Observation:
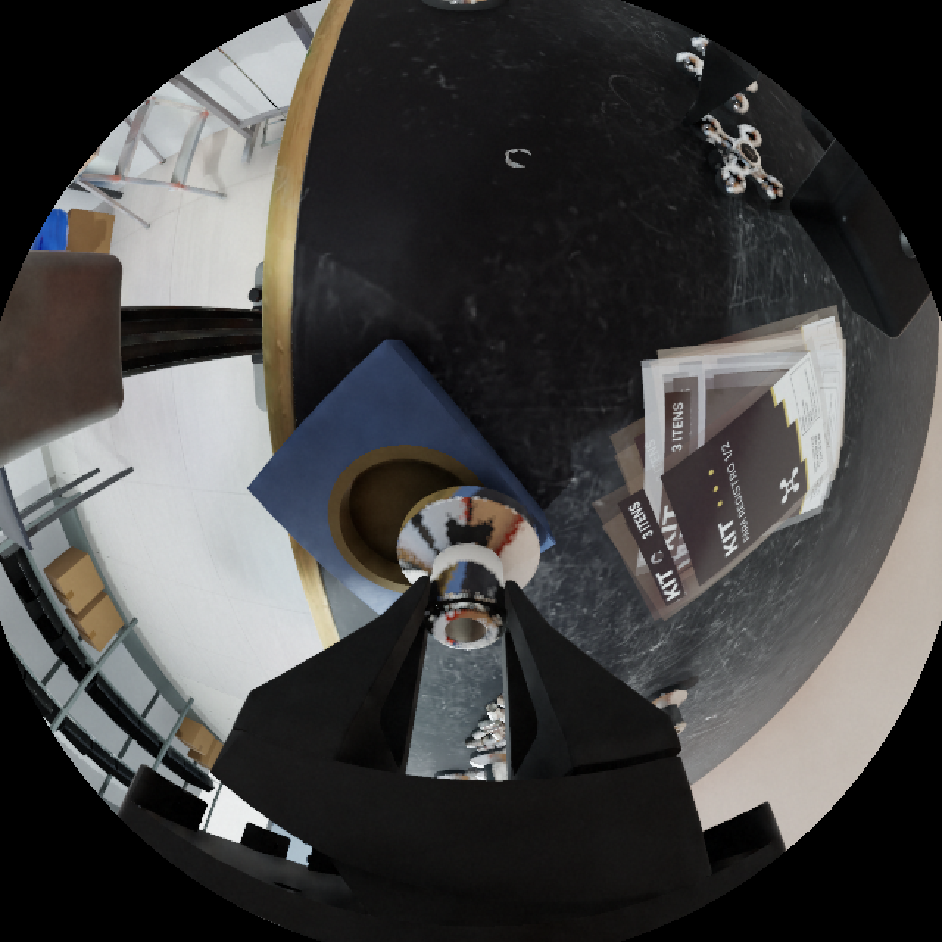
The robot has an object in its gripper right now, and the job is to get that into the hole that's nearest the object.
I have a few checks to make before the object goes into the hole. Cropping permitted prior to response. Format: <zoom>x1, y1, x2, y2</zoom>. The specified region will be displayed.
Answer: <zoom>240, 250, 740, 750</zoom>
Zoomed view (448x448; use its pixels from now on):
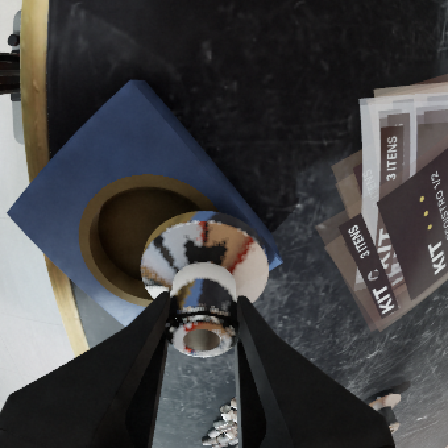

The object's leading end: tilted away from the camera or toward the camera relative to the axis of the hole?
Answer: toward

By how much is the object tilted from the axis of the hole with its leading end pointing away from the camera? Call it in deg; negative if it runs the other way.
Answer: -5

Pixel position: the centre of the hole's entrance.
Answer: (152, 249)

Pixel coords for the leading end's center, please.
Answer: (204, 265)

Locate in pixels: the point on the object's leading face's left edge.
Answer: (143, 255)

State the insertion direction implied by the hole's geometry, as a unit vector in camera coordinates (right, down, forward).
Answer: [-0.01, -0.36, 0.93]

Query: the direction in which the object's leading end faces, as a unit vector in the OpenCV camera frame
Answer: [0.02, -0.44, 0.90]

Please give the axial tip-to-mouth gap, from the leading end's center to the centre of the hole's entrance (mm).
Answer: 5.9 mm

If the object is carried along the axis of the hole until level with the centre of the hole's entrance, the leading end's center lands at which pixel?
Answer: (204, 258)

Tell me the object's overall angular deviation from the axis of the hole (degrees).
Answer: 5 degrees
